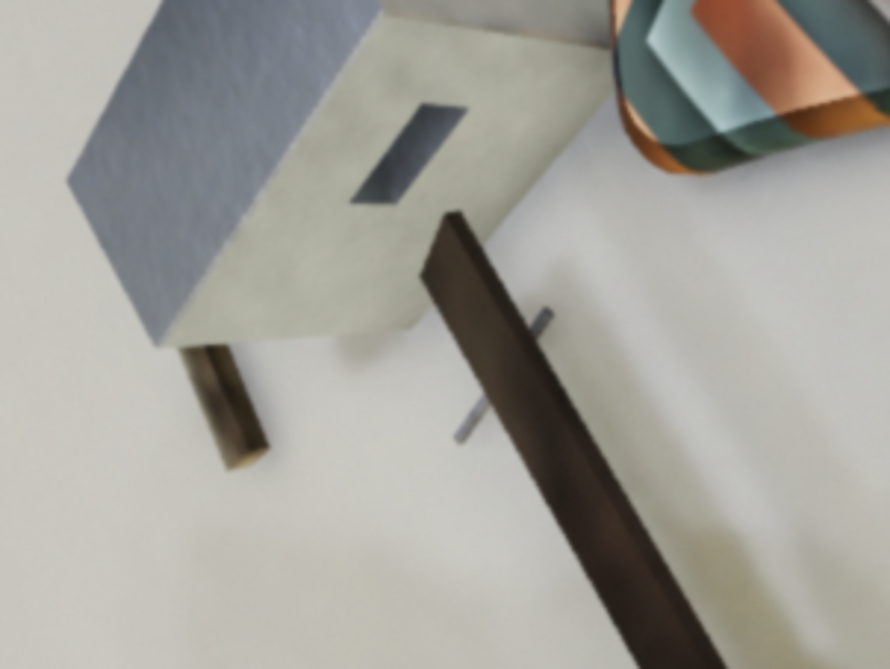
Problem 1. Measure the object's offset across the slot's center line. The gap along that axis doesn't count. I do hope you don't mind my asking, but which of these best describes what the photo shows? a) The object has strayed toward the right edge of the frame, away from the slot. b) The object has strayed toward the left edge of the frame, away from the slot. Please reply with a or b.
b
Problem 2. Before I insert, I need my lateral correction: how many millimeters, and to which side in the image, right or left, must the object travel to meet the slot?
2.1 mm, right
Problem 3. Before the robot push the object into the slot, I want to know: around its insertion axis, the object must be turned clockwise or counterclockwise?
Clockwise
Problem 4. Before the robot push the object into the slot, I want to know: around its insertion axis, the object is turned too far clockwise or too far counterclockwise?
Too far counterclockwise
